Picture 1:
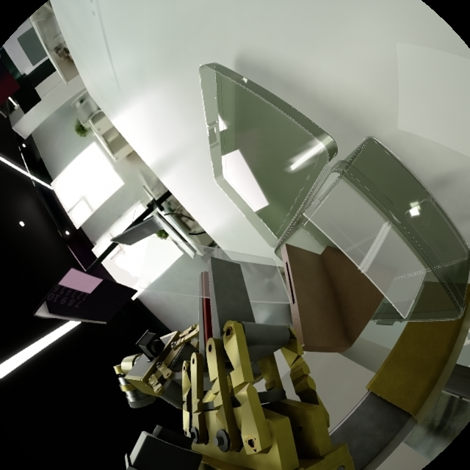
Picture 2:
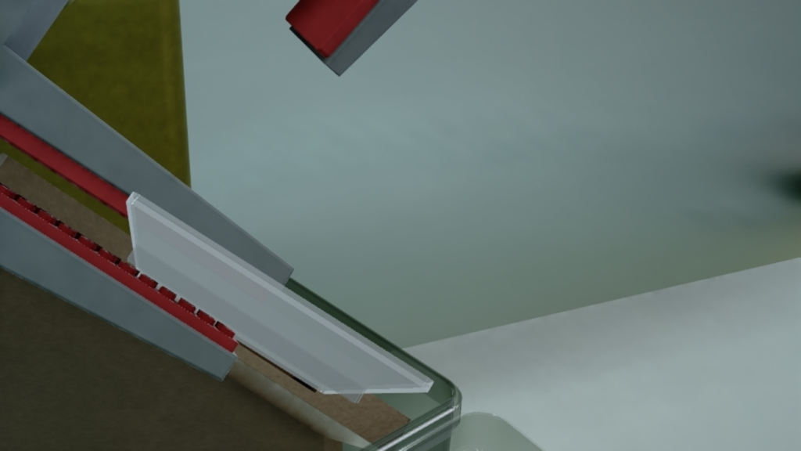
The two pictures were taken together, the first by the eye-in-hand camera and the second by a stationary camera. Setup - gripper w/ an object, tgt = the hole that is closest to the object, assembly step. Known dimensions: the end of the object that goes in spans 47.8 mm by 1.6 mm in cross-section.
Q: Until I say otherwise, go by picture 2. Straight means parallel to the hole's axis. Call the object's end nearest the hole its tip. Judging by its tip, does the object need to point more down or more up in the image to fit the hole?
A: up
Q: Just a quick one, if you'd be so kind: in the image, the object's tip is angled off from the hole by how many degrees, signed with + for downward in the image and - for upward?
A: +3°
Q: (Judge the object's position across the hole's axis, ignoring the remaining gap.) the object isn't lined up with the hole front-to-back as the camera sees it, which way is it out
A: forward, toward the camera
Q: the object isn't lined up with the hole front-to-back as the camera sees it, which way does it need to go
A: back, away from the camera
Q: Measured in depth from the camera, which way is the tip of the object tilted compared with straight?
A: Away from the camera
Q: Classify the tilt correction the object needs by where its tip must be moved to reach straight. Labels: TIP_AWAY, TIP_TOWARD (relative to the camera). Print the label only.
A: TIP_TOWARD
